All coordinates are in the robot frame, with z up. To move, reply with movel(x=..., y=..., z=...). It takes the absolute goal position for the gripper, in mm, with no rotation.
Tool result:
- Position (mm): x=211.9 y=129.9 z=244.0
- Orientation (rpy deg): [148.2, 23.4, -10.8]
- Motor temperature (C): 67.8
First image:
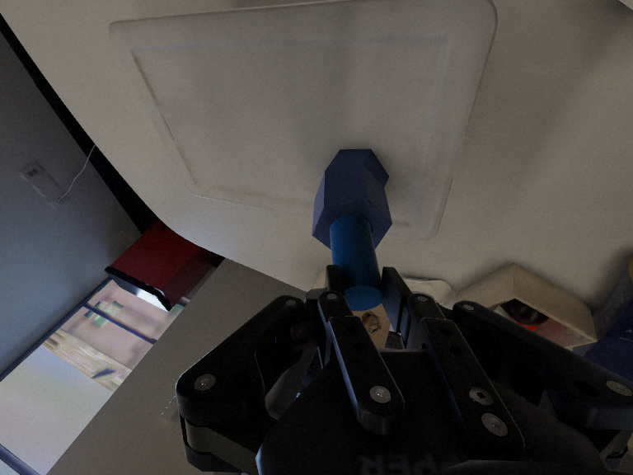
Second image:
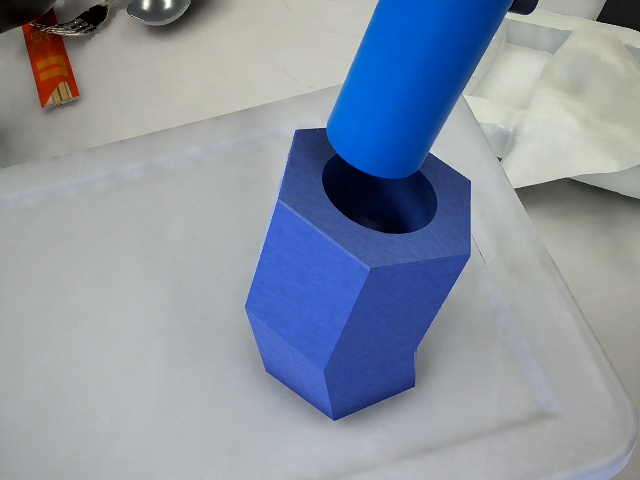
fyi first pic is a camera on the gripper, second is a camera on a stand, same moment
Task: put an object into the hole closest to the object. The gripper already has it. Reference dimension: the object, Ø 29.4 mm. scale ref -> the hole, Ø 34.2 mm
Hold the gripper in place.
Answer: movel(x=211.9, y=129.9, z=244.0)
